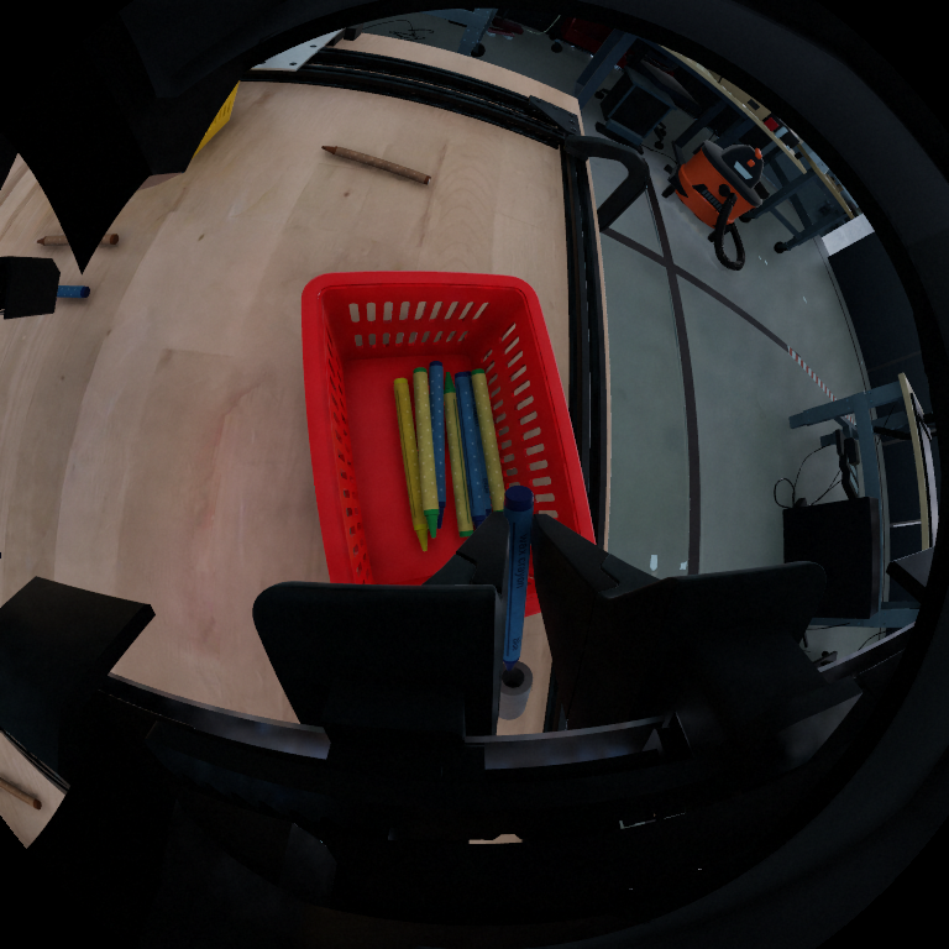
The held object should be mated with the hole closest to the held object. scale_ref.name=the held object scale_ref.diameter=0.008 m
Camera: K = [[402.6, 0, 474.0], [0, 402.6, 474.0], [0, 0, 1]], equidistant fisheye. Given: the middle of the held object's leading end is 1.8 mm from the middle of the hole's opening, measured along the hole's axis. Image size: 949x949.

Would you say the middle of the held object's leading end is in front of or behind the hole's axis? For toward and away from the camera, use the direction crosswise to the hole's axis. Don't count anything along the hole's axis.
behind
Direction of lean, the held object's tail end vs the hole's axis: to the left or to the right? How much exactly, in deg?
1° left
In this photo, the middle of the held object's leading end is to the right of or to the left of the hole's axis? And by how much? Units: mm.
2.2 mm left
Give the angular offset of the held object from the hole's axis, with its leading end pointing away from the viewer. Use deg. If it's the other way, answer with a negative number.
-6
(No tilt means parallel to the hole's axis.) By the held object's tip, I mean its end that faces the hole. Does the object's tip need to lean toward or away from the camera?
It needs to lean away from the camera.
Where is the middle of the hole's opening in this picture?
[513, 677]
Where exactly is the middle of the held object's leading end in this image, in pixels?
[509, 669]
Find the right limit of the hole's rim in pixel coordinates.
[524, 678]
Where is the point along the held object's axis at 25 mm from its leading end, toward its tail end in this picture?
[511, 638]
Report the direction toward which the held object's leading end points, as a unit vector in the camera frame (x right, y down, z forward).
[0.03, 0.83, 0.55]
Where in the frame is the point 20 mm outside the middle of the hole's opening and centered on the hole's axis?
[516, 658]
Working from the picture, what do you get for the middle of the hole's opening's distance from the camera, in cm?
17.6 cm
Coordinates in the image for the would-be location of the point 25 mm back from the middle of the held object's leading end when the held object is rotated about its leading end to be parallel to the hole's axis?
[512, 644]
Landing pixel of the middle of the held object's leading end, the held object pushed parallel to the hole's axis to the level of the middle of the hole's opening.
[509, 671]
